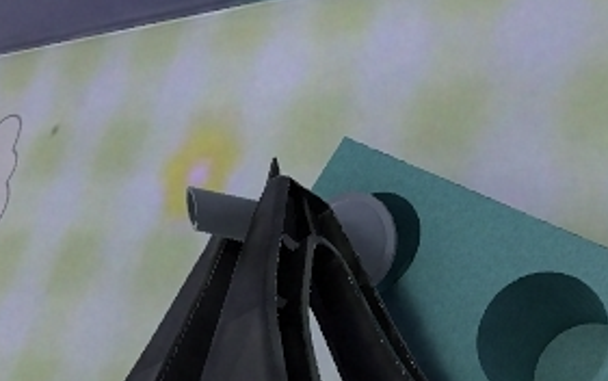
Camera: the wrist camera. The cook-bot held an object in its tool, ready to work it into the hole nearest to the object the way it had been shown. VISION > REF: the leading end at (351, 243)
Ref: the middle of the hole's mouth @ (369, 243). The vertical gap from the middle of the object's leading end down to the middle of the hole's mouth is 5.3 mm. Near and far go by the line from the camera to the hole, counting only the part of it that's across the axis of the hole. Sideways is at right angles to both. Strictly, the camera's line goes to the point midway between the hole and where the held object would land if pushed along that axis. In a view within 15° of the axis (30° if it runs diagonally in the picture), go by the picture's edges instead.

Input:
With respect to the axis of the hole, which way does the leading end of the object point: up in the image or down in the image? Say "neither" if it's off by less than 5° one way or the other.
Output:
up
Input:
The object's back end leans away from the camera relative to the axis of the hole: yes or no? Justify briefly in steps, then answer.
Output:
Leading end at (351, 243)
30 mm back along its center line: (257, 222)
If it were straight, that would be at (258, 174)
The difference has a component of 22.6 px toward the camera
At about 4.02 px/mm, that's 22.6 / 4.02 = 5.6 mm
Its back end leans asin(5.6 / 30) = 11° that way, so its leading end points away from the camera
Final answer: no
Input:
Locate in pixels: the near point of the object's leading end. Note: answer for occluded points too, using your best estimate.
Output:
(389, 269)
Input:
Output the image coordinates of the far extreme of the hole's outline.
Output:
(336, 218)
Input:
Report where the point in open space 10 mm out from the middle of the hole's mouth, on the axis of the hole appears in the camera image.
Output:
(343, 223)
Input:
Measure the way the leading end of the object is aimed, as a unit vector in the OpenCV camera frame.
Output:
[0.51, 0.13, 0.85]
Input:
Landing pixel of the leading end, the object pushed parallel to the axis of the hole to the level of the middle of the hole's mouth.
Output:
(365, 253)
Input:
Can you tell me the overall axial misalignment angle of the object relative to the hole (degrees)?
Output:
17°
